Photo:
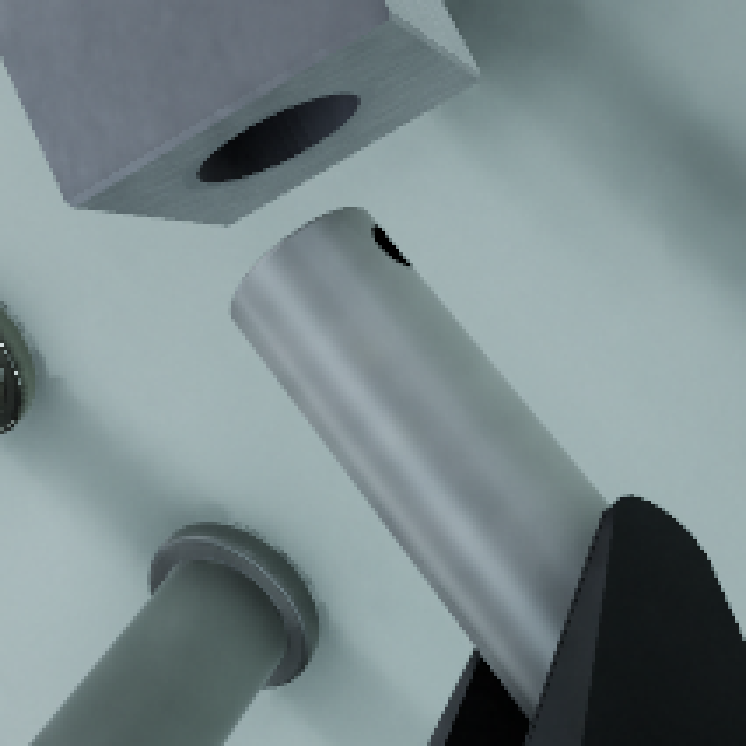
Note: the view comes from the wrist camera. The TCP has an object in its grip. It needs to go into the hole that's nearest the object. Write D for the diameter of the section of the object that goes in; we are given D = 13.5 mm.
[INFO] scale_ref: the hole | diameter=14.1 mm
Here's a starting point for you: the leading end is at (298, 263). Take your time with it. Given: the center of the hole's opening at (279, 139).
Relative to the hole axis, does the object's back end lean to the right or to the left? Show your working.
Leading end at (298, 263)
30 mm back along its center line: (547, 580)
If it were straight, that would be at (475, 627)
The difference has a component of 84.1 px to the right
At about 13.99 px/mm, that's 84.1 / 13.99 = 6.0 mm
Its back end leans asin(6.0 / 30) = 12° that way, so its leading end points to the left
So: right
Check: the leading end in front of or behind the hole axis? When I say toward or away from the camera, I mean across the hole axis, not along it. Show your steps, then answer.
Leading end at (298, 263), hole at (279, 139)
Gap along the axis ≈ 9.1 mm
Pushed straight in, it lands at (249, 162)
Its miss has a component of 8.0 px away from the viewer
Scale that way ≈ 3.23 px/mm
Offset = 8.0 / 3.23 = 2.5 mm
So: behind
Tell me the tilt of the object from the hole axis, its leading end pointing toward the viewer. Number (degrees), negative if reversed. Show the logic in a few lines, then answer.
If it were straight, the object would be seen about 80° from end-on
It's seen about 70° from end-on
Its back end leans 80 - 70 = 10° toward the viewer, so its leading end points away from the viewer
So: -10
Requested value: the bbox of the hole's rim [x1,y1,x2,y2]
[197, 92, 359, 182]
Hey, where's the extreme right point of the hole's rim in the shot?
(360, 99)
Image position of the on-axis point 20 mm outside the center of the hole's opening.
(393, 369)
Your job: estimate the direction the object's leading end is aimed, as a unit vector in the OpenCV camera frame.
[-0.60, -0.70, 0.39]
